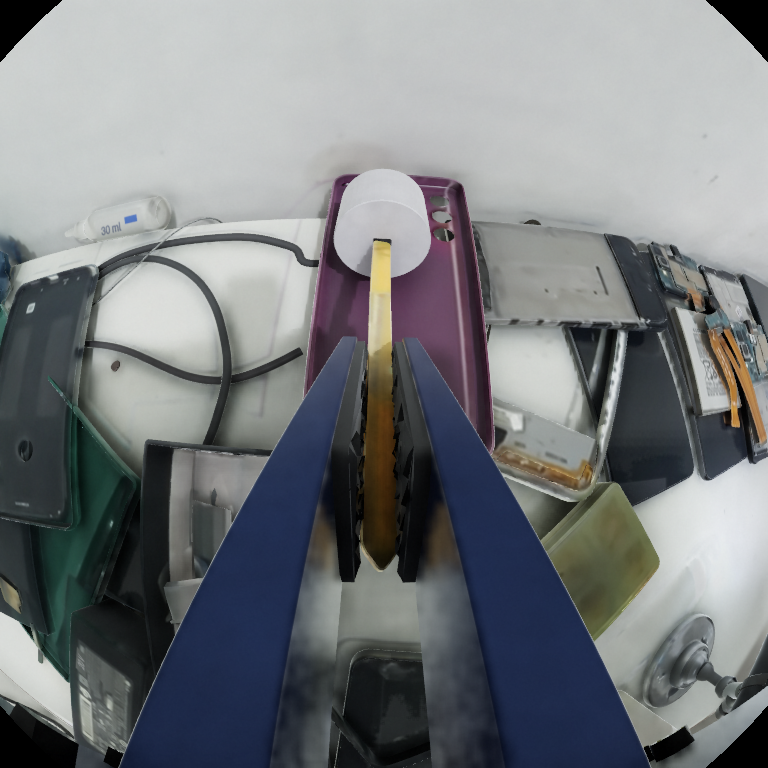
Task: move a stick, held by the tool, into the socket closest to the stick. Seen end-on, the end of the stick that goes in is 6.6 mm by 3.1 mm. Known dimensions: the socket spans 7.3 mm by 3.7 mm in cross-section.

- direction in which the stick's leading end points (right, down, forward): [0.00, -0.78, 0.63]
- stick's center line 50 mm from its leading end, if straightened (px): (379, 345)
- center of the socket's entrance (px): (382, 242)

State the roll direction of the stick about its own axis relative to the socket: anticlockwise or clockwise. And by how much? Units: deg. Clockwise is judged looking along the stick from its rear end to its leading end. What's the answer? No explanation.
clockwise, 6°

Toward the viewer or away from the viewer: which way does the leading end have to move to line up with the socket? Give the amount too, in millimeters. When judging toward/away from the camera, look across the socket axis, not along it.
toward, 0.5 mm
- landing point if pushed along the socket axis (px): (381, 243)
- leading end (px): (381, 244)

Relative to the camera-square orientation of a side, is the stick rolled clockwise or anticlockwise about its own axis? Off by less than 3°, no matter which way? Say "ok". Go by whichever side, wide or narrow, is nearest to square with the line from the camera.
clockwise
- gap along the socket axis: 0.4 mm

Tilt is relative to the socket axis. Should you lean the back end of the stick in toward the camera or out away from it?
away

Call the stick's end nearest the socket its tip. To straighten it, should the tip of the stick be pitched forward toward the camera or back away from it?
The tip should be pitched forward toward the camera.
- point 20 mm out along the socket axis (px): (381, 275)
